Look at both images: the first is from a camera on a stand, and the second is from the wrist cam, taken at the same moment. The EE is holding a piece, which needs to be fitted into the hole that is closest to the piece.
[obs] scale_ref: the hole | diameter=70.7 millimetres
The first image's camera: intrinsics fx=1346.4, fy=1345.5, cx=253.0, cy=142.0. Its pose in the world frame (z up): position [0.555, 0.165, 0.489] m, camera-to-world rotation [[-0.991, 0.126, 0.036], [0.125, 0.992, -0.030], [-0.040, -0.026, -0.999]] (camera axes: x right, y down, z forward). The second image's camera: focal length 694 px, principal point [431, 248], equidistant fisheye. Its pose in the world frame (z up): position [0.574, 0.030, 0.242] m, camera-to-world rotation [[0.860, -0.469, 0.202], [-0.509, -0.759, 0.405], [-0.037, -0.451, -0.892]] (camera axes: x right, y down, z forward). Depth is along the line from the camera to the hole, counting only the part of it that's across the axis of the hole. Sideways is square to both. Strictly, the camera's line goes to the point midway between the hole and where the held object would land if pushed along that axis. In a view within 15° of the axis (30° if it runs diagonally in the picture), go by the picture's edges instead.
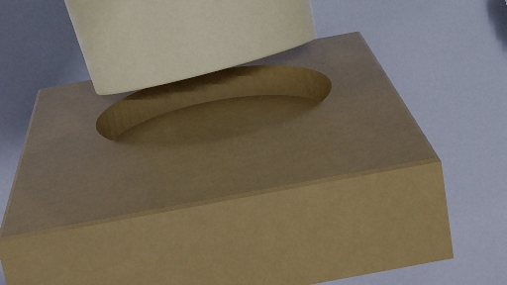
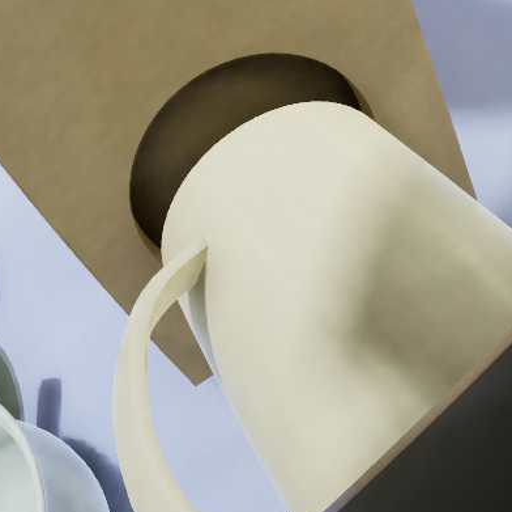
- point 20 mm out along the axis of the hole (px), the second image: [285, 218]
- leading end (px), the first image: [207, 65]
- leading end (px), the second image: [282, 216]
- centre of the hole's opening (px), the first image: [213, 102]
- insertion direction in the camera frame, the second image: [-0.49, -0.53, 0.69]
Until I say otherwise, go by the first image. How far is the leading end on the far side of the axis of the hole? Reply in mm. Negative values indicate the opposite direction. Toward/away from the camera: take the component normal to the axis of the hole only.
6
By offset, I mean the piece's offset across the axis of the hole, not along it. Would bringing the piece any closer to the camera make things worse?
No
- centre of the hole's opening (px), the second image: [260, 180]
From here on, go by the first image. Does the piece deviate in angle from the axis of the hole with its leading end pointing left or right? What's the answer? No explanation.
right
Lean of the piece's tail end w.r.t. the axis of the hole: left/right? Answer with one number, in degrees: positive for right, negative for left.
-4
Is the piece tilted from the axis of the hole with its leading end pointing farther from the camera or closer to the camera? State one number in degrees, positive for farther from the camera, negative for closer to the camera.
-11
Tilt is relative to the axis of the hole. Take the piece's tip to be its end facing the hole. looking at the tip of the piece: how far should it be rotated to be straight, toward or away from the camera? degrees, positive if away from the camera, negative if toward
+11°
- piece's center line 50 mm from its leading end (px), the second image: [391, 349]
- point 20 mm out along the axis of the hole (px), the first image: [201, 38]
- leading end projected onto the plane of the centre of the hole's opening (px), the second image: [270, 197]
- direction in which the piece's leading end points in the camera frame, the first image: [0.25, 0.96, 0.13]
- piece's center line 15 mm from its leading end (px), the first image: [194, 16]
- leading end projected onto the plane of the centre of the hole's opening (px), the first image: [212, 96]
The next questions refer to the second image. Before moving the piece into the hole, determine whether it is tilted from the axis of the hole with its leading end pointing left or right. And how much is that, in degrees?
left, 4 deg
